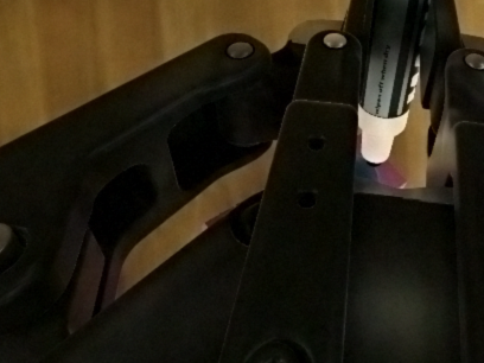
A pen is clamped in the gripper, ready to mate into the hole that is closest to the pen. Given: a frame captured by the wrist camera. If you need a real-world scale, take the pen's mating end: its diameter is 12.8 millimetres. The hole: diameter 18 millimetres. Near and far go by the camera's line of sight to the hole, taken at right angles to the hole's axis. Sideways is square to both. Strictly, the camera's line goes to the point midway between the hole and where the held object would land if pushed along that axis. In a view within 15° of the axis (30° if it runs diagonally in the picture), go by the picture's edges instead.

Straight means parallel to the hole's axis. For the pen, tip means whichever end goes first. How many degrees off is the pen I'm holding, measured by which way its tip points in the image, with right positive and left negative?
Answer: 14.2°
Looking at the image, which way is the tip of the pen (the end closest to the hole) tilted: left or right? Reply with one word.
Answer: right
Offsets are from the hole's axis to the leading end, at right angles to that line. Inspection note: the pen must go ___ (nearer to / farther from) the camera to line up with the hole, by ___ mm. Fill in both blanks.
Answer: Farther from, 2.9 mm
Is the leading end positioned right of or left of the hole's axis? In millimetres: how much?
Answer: right, 3.3 mm
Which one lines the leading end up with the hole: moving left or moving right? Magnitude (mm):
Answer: left, 3.3 mm
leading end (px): (373, 163)
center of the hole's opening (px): (357, 174)
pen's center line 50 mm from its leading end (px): (391, 54)
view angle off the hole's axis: 40.5°
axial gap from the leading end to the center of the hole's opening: 13.5 mm
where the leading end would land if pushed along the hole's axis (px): (361, 184)
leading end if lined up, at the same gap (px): (368, 153)
